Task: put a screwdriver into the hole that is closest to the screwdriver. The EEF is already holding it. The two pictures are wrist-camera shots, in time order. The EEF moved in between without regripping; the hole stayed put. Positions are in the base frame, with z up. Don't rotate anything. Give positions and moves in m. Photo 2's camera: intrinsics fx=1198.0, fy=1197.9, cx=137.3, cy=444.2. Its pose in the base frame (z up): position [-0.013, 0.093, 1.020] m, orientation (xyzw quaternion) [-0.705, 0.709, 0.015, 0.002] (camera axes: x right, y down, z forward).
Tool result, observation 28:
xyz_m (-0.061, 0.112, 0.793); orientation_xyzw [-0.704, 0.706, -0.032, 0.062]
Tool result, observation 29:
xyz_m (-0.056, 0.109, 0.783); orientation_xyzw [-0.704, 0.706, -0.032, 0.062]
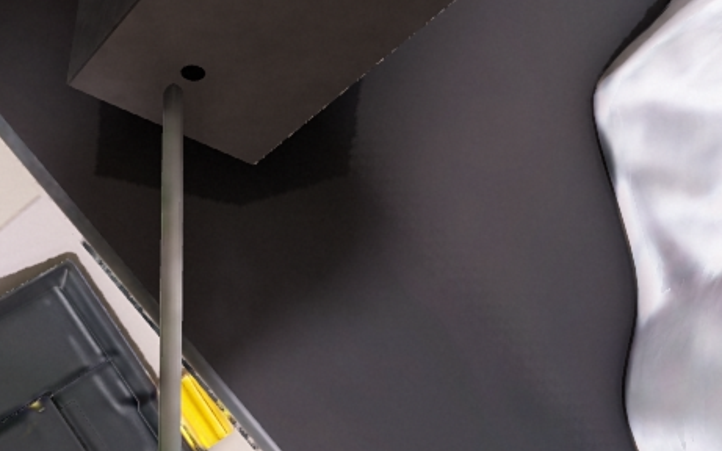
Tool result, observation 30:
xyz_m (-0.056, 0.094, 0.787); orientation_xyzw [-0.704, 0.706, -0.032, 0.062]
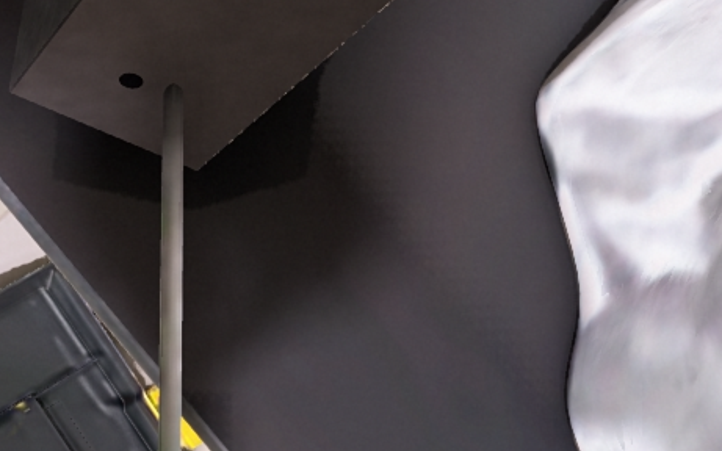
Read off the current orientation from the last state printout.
[-0.704, 0.706, -0.032, 0.062]
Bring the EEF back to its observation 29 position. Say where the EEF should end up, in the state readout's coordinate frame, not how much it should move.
(-0.056, 0.109, 0.783)
